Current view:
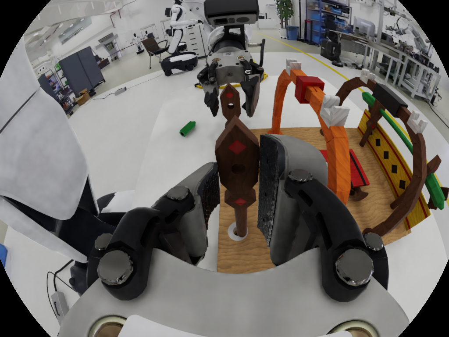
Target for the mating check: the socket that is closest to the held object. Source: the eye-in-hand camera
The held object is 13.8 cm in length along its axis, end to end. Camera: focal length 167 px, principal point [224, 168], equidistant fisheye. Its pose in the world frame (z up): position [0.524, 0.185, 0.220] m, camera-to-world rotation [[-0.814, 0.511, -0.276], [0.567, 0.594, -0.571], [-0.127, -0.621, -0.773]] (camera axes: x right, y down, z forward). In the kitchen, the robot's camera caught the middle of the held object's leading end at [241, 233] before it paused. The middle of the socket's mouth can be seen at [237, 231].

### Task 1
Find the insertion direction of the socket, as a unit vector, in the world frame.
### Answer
[0.00, 0.00, -1.00]
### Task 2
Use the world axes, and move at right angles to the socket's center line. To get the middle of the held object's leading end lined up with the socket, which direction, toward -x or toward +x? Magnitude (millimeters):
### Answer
0.5 mm +x
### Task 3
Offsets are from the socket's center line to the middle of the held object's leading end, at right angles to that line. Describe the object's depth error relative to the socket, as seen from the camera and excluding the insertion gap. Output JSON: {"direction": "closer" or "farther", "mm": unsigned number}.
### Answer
{"direction": "closer", "mm": 6.3}
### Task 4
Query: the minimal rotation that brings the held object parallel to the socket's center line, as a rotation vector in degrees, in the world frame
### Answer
[-4, 5, 0]
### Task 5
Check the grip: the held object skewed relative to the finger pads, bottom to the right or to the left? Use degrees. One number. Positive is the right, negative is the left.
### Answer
1
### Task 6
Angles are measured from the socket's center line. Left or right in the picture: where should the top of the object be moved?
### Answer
Left
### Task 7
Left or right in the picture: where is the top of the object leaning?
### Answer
Right
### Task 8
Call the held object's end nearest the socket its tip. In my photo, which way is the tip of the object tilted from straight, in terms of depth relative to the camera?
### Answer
Toward the camera
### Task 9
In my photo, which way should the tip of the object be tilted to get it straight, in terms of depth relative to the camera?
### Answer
Away from the camera
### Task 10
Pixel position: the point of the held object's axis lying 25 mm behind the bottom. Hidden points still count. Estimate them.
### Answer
[241, 224]
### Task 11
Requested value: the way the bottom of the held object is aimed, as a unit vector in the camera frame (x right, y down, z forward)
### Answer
[0.10, 0.71, 0.70]
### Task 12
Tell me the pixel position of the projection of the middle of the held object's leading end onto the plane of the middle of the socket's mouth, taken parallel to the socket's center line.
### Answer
[242, 235]
